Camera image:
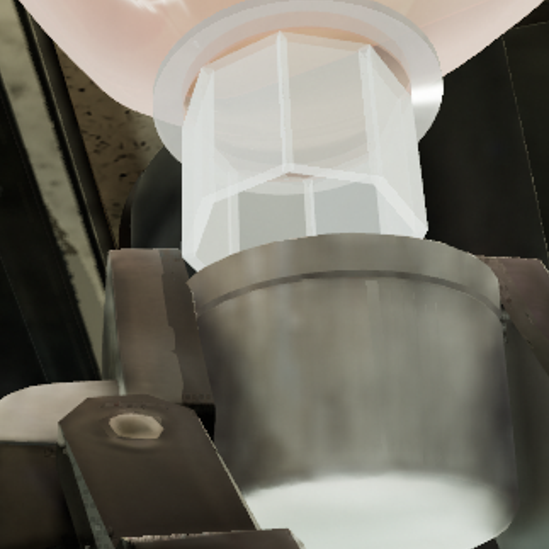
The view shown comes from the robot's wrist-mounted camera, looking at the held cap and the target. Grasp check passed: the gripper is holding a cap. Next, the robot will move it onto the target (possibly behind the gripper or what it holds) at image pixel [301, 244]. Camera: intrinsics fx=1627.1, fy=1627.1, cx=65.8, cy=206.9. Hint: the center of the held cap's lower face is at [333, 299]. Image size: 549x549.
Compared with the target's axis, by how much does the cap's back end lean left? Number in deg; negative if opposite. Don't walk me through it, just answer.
0

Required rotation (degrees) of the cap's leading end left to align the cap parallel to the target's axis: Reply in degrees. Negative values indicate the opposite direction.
0

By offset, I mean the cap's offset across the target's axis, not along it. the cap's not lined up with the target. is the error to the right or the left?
to the right

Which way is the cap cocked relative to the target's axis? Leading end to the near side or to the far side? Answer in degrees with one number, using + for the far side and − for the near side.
-13

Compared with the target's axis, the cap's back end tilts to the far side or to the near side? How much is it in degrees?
far side, 13°

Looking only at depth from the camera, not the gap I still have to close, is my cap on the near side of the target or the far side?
It's on the near side.
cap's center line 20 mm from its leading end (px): [349, 493]
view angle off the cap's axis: 65°
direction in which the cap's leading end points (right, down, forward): [0.00, -0.88, 0.48]

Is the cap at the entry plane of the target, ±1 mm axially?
no
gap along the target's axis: 14.1 mm
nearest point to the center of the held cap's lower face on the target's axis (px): [308, 349]
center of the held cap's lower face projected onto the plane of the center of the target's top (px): [324, 193]
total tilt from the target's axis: 13°
